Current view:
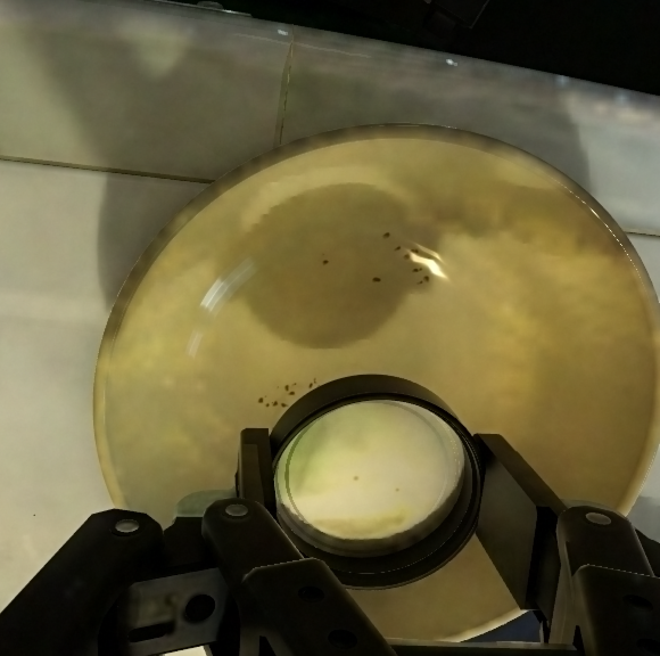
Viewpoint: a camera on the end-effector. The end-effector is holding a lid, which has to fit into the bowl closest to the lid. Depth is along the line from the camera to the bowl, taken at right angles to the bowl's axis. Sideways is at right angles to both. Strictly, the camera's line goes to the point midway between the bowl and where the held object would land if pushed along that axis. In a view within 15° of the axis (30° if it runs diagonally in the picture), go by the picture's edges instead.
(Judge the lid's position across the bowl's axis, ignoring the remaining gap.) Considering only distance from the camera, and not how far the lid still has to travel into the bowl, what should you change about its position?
Move it closer to the camera
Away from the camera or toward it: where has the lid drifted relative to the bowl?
Away from it
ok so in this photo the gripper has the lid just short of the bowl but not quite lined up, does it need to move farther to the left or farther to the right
farther to the right
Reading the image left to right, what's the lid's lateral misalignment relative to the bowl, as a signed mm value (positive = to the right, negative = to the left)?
-8.1 mm
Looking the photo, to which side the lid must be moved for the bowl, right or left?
Right
